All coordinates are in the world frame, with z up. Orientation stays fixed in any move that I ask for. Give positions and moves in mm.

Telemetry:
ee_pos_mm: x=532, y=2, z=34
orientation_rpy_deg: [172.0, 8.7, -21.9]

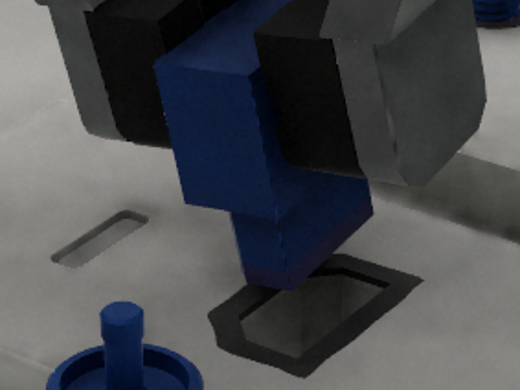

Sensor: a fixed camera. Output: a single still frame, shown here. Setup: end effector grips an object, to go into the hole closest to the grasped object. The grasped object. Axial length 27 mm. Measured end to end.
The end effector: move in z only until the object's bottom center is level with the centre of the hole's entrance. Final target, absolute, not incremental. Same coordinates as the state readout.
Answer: x=532, y=2, z=30
